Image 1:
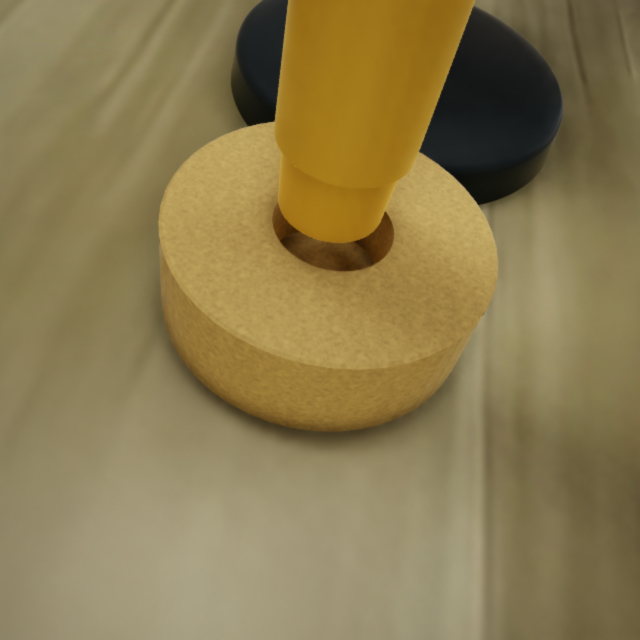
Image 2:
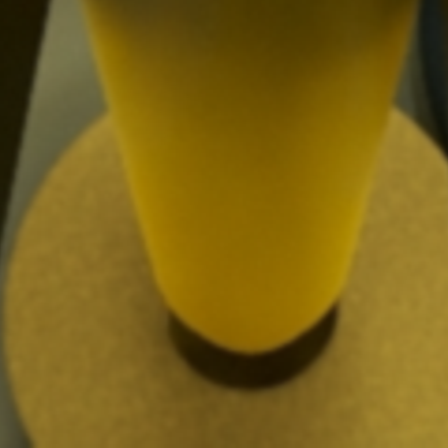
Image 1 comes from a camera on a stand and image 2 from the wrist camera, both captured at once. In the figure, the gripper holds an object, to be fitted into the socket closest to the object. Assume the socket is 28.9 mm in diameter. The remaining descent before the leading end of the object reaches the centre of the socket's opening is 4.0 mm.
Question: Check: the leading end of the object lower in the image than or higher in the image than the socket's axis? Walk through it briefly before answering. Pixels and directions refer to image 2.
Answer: Leading end at (252, 274), socket at (251, 295)
Gap along the axis ≈ 4.0 mm
Pushed straight in, it lands at (252, 280)
Its miss has a component of 15.0 px up in the image
Scale that way ≈ 6.36 px/mm
Offset = 15.0 / 6.36 = 2.4 mm
So: higher
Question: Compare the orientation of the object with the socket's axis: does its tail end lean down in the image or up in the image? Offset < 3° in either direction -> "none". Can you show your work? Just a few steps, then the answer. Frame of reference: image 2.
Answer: Leading end at (252, 274)
50 mm back along its center line: (251, 181)
If it were straight, that would be at (249, 181)
The difference has a component of 0.3 px down in the image
At about 7.36 px/mm, that's 0.3 / 7.36 = 0.0 mm
Its tail end leans asin(0.0 / 50) = 0° that way
So: none
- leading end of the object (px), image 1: (330, 206)
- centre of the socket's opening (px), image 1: (333, 224)
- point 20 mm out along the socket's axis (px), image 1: (350, 156)
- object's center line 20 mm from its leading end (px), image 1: (347, 134)
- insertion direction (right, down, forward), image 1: [-0.16, 0.60, 0.78]
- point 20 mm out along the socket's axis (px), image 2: (250, 263)
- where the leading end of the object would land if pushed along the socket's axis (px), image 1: (327, 218)
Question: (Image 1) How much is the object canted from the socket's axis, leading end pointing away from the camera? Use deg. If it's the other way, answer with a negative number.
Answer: 0
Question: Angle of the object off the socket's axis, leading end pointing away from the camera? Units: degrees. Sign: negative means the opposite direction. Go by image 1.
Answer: 0
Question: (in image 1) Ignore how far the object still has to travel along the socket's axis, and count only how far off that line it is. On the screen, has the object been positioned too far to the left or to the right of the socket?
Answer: It has been positioned too far to the left.
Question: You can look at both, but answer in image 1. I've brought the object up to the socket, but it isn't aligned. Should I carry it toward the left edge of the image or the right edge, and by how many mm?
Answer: The right edge, 1.9 mm
